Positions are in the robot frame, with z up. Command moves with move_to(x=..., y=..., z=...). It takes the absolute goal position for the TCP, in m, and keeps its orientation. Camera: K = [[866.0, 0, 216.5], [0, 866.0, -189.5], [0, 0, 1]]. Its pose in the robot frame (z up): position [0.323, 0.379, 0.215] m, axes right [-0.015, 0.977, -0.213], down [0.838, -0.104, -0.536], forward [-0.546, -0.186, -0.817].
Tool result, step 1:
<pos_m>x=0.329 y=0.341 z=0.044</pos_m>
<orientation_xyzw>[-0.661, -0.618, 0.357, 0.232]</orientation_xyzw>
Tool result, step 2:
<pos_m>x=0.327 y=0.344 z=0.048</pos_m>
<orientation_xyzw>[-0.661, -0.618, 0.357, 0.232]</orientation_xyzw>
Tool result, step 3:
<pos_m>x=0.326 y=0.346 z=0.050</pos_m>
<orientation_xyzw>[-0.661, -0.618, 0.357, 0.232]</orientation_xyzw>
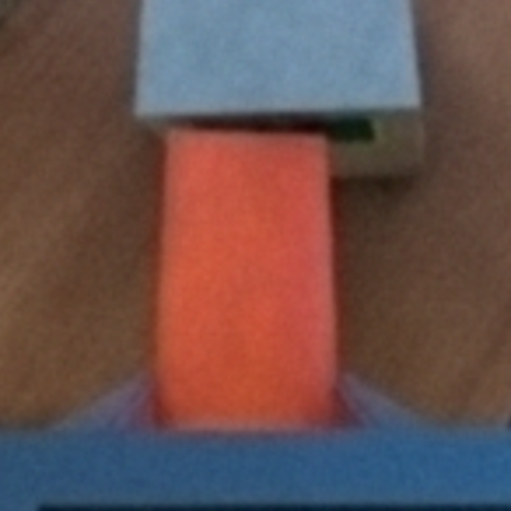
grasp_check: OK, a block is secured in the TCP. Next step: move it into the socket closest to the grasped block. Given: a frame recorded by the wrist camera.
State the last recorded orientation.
[-0.661, -0.618, 0.357, 0.232]
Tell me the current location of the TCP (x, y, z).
x=0.326 y=0.346 z=0.050
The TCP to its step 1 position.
move_to(x=0.329, y=0.341, z=0.044)
